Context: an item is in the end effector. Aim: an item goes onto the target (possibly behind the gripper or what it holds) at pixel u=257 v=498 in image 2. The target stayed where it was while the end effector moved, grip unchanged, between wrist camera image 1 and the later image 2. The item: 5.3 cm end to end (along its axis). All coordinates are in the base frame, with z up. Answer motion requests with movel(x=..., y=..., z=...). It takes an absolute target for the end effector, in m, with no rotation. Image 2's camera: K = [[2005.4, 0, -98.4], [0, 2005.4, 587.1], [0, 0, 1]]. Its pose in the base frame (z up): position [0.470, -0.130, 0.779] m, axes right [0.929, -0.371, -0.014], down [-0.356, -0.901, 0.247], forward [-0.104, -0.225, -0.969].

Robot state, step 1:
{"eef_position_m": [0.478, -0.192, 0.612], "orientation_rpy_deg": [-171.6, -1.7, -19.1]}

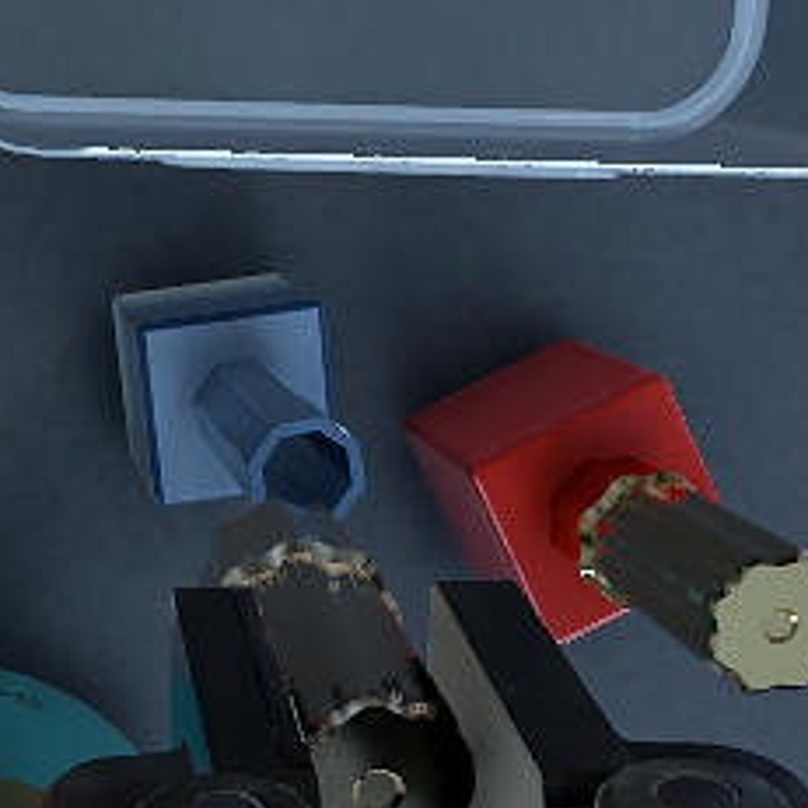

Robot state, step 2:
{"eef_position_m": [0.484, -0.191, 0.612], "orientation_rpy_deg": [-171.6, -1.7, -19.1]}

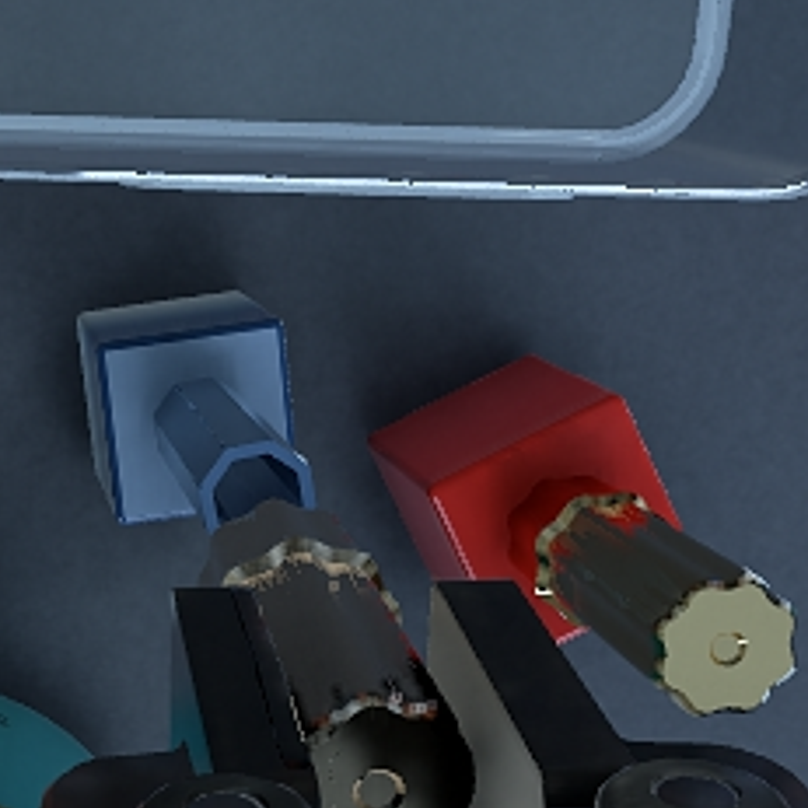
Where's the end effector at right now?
[0.484, -0.191, 0.612]
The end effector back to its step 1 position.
movel(x=0.478, y=-0.192, z=0.612)
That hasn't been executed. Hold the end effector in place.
movel(x=0.484, y=-0.191, z=0.612)
